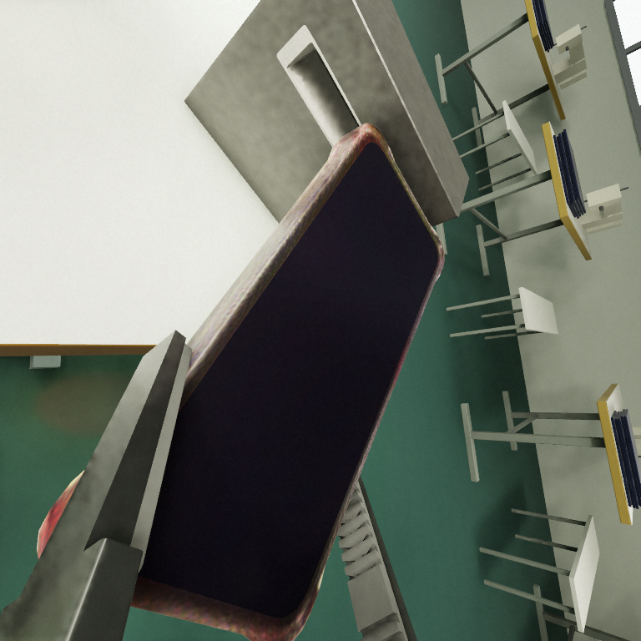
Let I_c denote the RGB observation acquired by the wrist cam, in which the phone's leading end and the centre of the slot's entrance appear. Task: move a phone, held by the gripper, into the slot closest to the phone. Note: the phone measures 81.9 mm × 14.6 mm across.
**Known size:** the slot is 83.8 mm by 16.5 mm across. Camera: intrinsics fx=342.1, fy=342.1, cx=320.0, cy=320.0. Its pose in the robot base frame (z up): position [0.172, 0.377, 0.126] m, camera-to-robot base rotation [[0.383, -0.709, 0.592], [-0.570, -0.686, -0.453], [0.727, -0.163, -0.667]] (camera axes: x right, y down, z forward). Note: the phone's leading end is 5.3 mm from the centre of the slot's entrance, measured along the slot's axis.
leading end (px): [402, 196]
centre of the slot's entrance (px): [350, 143]
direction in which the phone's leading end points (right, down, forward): [0.43, -0.77, 0.47]
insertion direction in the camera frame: [0.38, -0.71, 0.59]
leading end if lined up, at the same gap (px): [346, 147]
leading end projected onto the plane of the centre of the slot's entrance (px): [405, 191]
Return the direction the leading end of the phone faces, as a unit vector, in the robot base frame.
[0.99, 0.07, 0.13]
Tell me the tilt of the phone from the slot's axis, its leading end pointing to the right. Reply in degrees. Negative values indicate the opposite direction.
3
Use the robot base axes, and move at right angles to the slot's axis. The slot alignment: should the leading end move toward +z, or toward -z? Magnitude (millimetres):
-z, 12.8 mm
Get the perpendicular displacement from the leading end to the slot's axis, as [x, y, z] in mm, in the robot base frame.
[0.0, 33.7, -12.8]
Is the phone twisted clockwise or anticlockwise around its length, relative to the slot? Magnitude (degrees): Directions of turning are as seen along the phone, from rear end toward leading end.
clockwise, 1 deg
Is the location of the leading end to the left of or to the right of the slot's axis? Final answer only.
right
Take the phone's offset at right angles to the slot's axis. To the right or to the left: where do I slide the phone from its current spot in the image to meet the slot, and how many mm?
To the left, 30.8 mm
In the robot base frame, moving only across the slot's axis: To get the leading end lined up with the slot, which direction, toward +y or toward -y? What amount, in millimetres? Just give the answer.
+y, 33.7 mm
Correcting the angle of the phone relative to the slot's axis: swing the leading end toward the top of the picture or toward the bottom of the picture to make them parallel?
down
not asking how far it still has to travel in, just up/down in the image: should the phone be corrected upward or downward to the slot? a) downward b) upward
b
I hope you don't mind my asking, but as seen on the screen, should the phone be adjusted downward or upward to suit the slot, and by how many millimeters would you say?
Upward, 18.7 mm
